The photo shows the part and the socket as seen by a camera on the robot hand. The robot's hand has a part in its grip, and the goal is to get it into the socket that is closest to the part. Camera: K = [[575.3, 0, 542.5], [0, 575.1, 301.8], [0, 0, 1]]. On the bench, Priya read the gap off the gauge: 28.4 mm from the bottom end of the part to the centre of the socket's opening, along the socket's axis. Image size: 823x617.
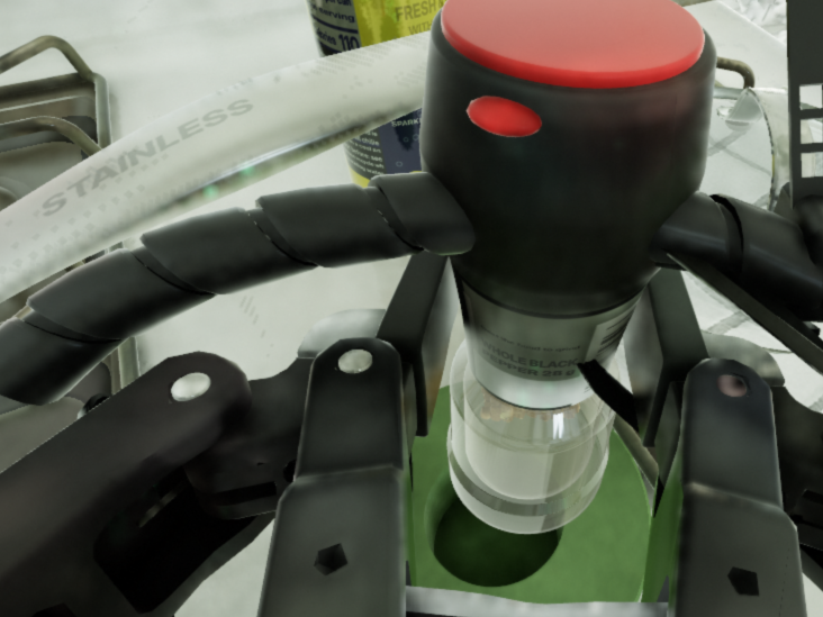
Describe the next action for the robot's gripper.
Swing the part's tail end 4 degrees nearer to the camera, pivoting on its lower end. Move the part 9.0 mm to the left and 3.9 mm nearer to the camera. Then slide it straight in.
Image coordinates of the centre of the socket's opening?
(495, 511)
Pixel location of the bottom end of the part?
(526, 461)
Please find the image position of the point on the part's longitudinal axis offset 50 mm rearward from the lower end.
(538, 350)
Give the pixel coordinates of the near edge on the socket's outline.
(492, 587)
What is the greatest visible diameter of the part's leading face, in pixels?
150 px
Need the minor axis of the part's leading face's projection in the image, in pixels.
136 px
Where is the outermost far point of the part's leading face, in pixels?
(526, 398)
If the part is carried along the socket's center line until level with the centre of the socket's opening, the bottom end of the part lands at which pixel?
(523, 498)
